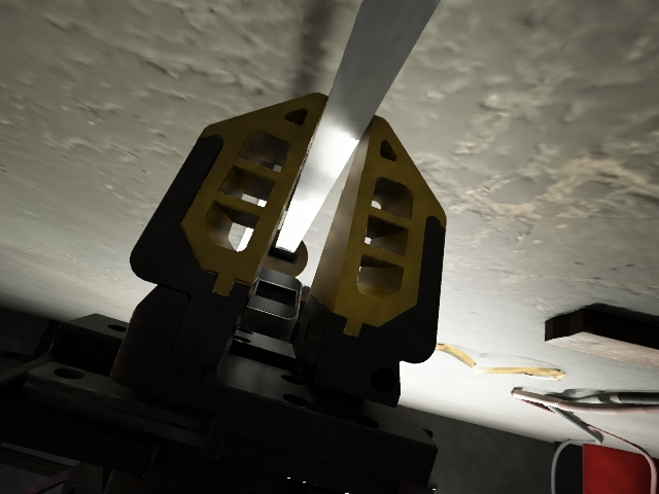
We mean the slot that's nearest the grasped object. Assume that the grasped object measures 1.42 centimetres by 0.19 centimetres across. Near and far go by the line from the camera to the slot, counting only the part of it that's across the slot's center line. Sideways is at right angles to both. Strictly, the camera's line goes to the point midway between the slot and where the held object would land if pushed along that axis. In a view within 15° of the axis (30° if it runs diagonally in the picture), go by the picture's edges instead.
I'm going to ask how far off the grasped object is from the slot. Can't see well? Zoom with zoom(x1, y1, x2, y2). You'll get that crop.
zoom(240, 200, 350, 310)
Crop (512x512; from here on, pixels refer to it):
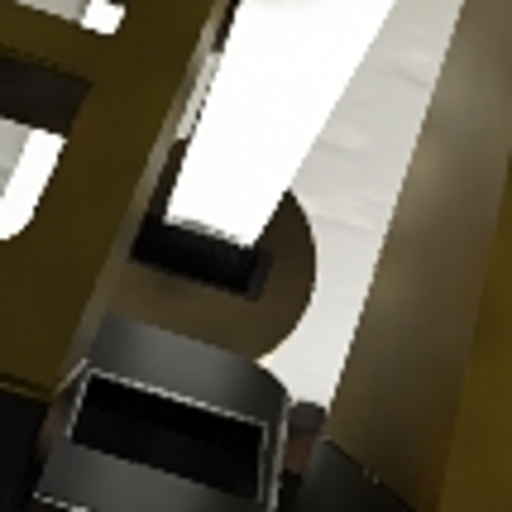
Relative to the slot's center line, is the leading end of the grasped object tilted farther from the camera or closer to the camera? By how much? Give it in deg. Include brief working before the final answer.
If it were straight, the grasped object would be seen about 20° from end-on
It's seen about 15° from end-on
Its tail end leans 20 - 15 = 5° closer to the camera, so its leading end points farther from the camera
Final answer: 5° farther
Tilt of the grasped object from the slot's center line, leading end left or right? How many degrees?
0°
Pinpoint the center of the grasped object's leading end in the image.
[209, 228]
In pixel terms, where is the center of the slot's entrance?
[194, 254]
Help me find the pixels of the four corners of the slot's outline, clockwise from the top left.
[141, 214], [260, 252], [247, 294], [127, 256]
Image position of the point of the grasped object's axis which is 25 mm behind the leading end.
[227, 188]
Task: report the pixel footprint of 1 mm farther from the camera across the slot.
6.0
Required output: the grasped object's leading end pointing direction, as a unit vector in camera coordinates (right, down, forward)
[-0.21, 0.23, 0.95]
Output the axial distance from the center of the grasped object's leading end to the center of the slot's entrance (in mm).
8.6
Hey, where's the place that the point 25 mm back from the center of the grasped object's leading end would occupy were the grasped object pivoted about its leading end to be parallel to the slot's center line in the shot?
[235, 173]
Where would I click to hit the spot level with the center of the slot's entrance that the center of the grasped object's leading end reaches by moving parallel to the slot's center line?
[200, 246]
